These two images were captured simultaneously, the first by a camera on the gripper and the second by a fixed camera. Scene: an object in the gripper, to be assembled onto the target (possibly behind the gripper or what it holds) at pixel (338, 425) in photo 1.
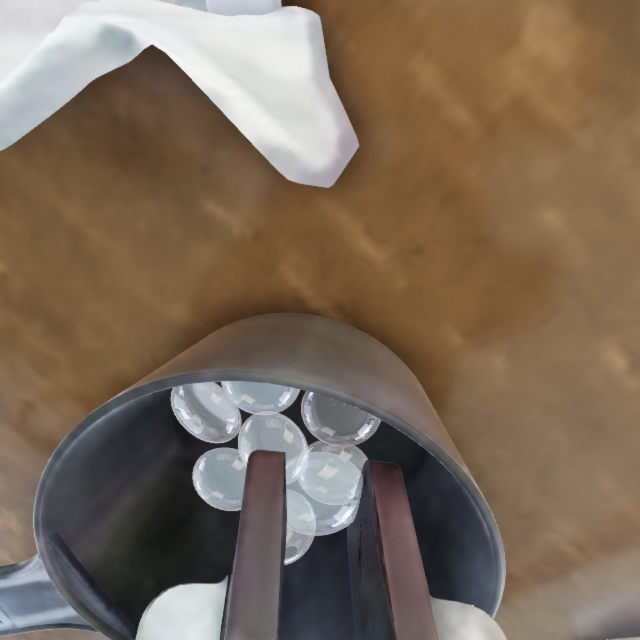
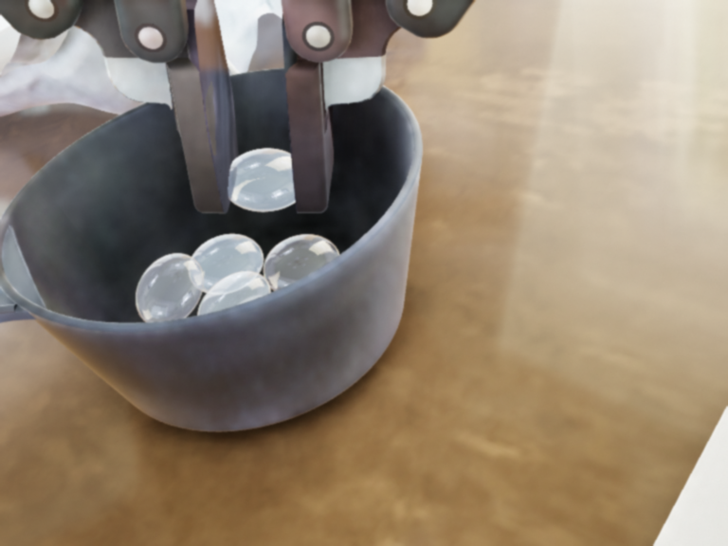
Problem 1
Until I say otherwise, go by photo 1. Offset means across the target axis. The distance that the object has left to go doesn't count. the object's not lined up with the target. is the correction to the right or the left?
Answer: to the right

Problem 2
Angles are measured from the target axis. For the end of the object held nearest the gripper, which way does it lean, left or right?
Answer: right

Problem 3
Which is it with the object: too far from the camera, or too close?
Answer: Too far from the camera, 1 mm.

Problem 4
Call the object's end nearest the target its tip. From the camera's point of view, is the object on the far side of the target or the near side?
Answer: The far side
